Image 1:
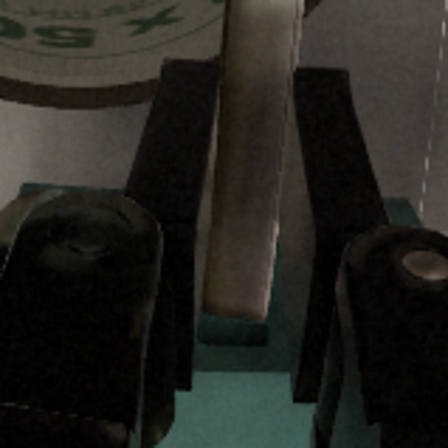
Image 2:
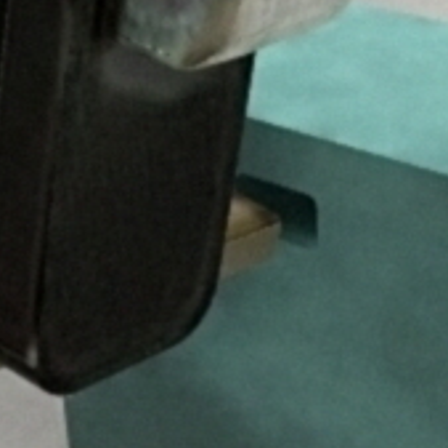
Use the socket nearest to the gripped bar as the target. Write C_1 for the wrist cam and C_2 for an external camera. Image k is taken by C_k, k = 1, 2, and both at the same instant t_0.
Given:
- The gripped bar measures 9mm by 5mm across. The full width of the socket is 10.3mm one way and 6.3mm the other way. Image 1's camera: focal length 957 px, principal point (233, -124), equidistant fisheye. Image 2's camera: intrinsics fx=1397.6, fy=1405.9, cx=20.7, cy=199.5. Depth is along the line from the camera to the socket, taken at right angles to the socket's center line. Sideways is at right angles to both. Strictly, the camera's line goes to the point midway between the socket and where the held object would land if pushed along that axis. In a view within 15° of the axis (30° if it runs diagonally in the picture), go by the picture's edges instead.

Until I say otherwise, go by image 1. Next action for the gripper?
Tilt the gripped bar's tail end 10 degrees away from the camera, pivoting on its leading end. Twist it 11 degrees counterclockwise, as seen from its tail end. Move the gripped bar 1.6 mm away from the camera. Then guide it straight in.

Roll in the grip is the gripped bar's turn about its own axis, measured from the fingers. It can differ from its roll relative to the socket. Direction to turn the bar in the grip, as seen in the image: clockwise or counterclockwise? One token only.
counterclockwise

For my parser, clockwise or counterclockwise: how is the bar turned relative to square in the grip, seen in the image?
clockwise

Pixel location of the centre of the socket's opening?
(234, 334)

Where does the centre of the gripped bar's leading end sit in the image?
(234, 308)

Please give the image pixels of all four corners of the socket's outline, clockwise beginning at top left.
(196, 321), (268, 323), (272, 346), (198, 344)

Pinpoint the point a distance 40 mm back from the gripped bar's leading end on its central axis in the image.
(259, 53)

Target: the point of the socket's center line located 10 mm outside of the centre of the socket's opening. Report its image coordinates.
(239, 275)

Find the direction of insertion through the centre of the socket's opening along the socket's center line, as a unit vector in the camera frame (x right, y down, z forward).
[-0.07, 0.99, 0.10]

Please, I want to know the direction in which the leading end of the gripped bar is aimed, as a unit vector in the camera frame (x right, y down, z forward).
[-0.07, 0.96, 0.26]

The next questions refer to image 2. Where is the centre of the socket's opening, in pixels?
(276, 211)

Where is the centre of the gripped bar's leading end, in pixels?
(244, 219)

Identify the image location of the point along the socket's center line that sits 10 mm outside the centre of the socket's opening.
(212, 250)

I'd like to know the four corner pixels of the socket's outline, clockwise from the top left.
(235, 170), (317, 197), (318, 253), (237, 224)

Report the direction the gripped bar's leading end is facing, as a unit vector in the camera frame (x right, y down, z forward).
[0.73, -0.22, 0.64]

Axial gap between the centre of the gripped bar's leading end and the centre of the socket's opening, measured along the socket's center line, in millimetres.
5.5 mm

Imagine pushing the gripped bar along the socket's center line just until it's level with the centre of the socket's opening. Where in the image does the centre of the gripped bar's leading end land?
(278, 198)

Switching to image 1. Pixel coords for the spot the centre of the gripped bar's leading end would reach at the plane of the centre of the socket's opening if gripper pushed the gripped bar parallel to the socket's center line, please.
(232, 340)

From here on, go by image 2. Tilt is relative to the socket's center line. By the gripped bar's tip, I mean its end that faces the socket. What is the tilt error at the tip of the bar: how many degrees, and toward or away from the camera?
7° away from the camera

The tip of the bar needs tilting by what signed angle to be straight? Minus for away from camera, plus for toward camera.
+7°

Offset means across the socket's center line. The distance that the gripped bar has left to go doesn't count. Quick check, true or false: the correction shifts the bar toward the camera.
False

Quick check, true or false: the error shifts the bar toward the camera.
True
